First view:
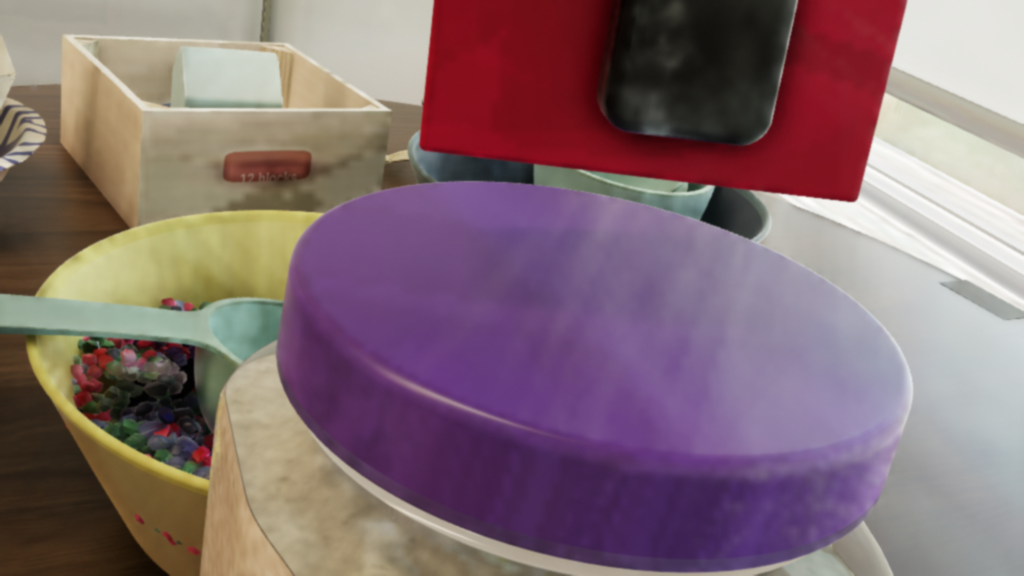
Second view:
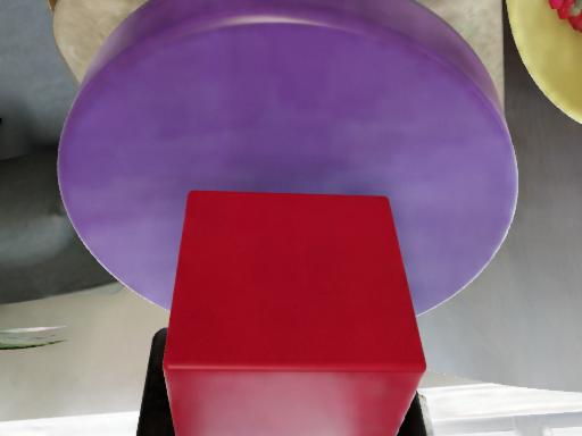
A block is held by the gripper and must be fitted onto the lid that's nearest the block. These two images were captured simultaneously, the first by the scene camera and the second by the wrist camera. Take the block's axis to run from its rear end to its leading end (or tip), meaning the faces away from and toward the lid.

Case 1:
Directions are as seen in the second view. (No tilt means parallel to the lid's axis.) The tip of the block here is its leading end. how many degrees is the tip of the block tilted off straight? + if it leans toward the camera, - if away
-3°
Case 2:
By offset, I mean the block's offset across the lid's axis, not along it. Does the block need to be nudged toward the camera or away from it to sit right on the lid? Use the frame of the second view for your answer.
Away from it
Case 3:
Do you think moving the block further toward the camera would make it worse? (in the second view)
Yes
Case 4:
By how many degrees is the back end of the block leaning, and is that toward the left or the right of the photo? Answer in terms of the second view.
4°, toward the right.
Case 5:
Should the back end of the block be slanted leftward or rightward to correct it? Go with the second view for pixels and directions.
It should be slanted leftward.
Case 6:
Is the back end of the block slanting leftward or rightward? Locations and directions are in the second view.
It slants rightward.
